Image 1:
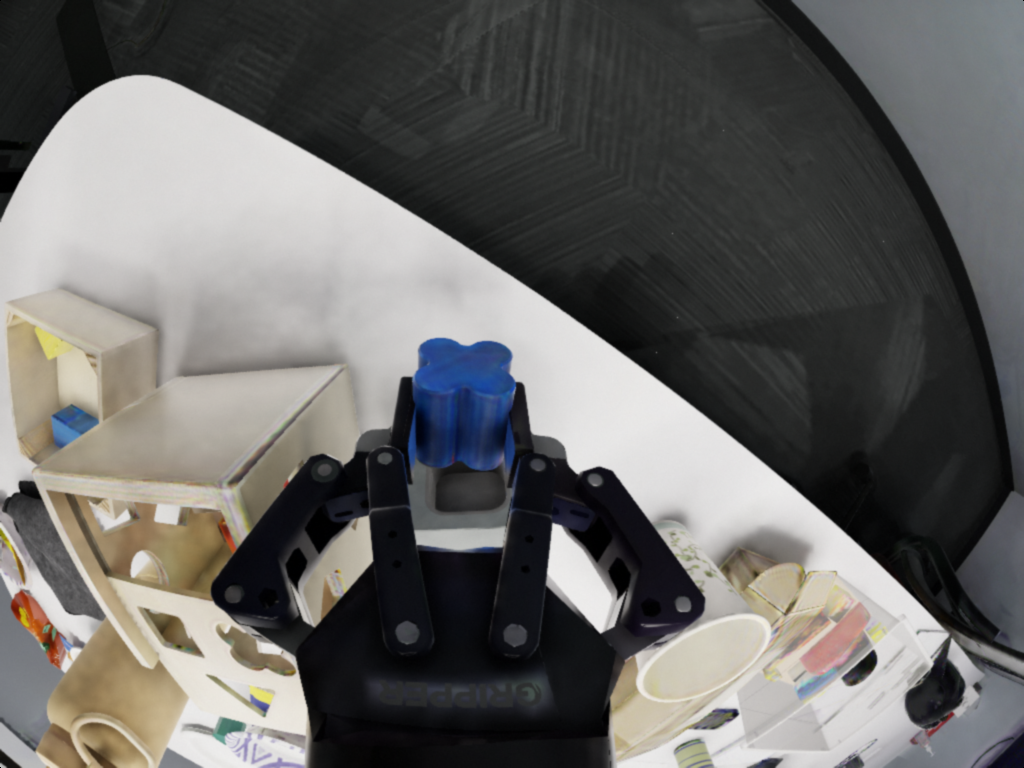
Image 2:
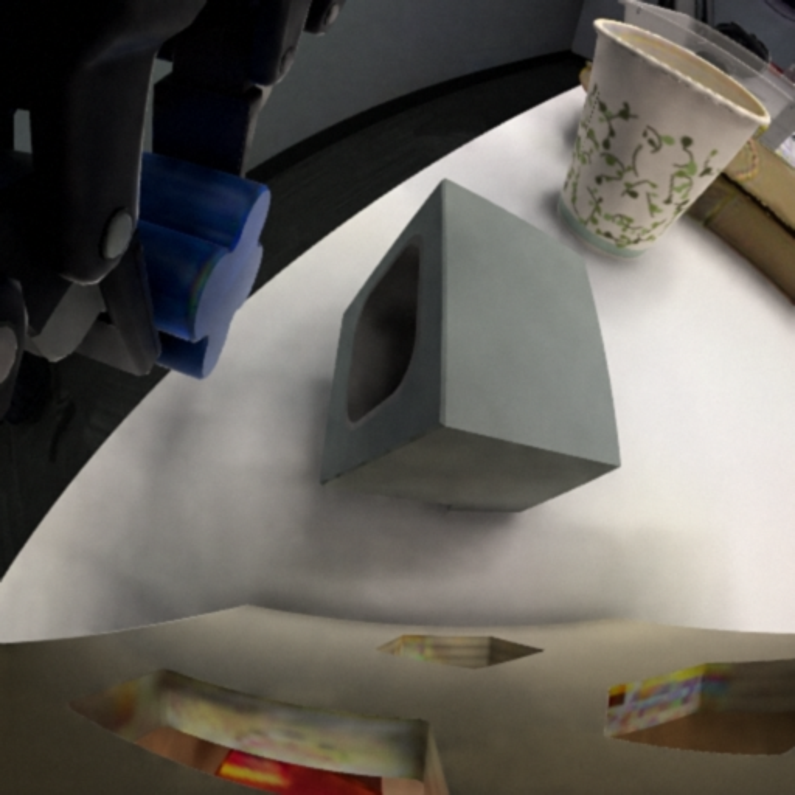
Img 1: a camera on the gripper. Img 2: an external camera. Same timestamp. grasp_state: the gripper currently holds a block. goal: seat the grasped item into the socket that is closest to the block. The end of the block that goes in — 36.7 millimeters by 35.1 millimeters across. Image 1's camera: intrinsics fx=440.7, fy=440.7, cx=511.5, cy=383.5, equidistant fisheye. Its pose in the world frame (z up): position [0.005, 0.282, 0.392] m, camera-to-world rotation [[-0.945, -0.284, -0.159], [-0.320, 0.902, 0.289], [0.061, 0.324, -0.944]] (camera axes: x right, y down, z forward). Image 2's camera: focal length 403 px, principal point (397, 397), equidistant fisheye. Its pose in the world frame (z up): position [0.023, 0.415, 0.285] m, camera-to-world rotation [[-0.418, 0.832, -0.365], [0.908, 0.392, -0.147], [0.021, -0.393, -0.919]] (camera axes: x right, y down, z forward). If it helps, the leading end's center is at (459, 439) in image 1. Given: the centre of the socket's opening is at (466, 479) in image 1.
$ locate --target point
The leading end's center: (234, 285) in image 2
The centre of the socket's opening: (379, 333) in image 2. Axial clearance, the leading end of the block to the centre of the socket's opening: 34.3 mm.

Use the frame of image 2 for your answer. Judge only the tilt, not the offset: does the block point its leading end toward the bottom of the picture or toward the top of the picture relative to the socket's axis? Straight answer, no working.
Down

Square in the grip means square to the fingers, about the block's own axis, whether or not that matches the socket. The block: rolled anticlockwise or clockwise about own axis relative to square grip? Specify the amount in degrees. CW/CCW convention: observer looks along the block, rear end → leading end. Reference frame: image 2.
Clockwise, 1°

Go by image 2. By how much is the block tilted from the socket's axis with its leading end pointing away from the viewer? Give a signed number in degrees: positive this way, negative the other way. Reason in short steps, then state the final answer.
Leading end at (234, 285)
20 mm back along its center line: (153, 259)
If it were straight, that would be at (146, 262)
The difference has a component of 4.0 px away from the viewer
At about 1.23 px/mm, that's 4.0 / 1.23 = 3.3 mm
Its rear end leans asin(3.3 / 20) = 9° that way, so its leading end points toward the viewer
Final answer: -9
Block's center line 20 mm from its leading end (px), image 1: (461, 404)
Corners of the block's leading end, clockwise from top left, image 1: (420, 410), (500, 414), (504, 472), (412, 468)
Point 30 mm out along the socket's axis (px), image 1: (460, 442)
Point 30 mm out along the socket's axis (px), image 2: (252, 296)
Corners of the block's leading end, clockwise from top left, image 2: (276, 170), (261, 271), (205, 393), (187, 311)
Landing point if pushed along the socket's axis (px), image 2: (383, 330)
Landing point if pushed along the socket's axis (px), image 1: (466, 483)

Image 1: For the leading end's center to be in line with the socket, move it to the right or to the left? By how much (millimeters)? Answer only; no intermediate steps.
Right, 0.4 mm
